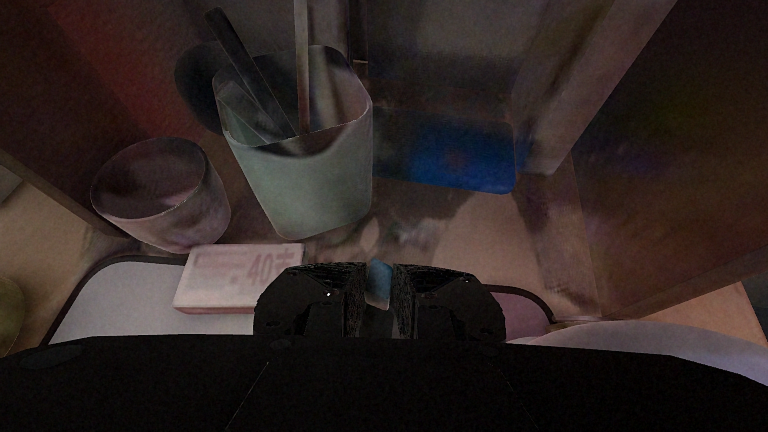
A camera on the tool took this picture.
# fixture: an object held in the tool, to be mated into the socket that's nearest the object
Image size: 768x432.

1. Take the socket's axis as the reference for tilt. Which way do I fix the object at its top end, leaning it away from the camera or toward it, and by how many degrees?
Toward the camera, 4°

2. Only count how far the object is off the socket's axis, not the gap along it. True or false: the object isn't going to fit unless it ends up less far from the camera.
True

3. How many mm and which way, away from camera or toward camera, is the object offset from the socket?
14 mm away from the camera.
